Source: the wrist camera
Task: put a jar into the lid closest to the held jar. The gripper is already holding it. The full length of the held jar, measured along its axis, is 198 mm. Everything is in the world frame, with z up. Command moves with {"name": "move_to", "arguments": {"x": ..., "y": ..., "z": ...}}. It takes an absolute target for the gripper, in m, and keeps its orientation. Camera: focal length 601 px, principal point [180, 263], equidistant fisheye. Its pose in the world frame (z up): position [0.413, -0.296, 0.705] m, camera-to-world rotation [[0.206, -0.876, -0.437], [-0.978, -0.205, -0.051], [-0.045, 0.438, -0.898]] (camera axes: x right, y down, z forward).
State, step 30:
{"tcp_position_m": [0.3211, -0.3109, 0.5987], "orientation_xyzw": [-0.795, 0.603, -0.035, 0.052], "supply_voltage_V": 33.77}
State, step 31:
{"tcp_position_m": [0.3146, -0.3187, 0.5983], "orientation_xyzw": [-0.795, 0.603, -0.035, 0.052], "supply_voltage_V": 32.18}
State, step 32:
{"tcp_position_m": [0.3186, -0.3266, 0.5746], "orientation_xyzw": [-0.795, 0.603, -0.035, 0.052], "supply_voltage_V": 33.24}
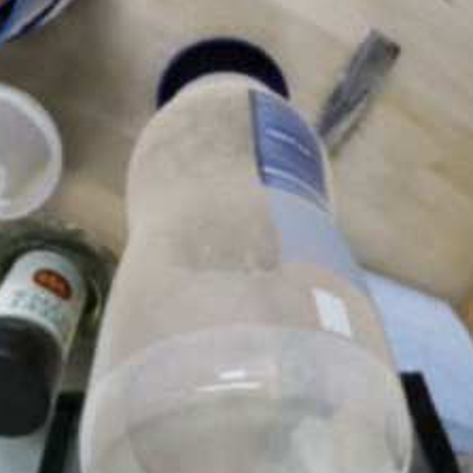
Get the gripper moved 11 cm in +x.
{"name": "move_to", "arguments": {"x": 0.4286, "y": -0.3266, "z": 0.5746}}
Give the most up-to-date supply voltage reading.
33.24 V
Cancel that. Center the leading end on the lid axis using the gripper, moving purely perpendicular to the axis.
{"name": "move_to", "arguments": {"x": 0.3303, "y": -0.3228, "z": 0.5746}}
